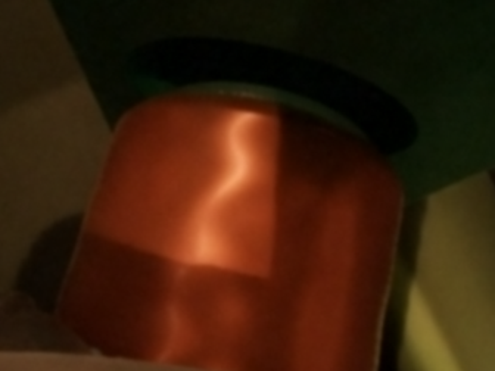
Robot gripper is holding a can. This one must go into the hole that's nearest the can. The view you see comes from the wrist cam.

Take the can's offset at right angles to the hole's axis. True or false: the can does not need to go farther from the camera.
True

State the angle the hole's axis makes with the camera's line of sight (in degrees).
71 deg

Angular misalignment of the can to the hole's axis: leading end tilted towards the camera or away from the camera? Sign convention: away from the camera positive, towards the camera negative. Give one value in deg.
5

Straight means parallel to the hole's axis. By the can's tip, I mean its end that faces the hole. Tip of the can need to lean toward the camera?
Yes

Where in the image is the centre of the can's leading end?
(264, 130)

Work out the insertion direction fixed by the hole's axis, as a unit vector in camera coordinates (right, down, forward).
[0.26, -0.94, 0.23]

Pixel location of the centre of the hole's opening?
(266, 108)

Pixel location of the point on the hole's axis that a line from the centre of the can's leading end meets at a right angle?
(262, 126)

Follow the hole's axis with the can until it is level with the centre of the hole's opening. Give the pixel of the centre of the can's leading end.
(269, 113)

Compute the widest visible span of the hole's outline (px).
302 px

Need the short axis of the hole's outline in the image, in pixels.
99 px

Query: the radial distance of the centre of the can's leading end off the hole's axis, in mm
3.1 mm
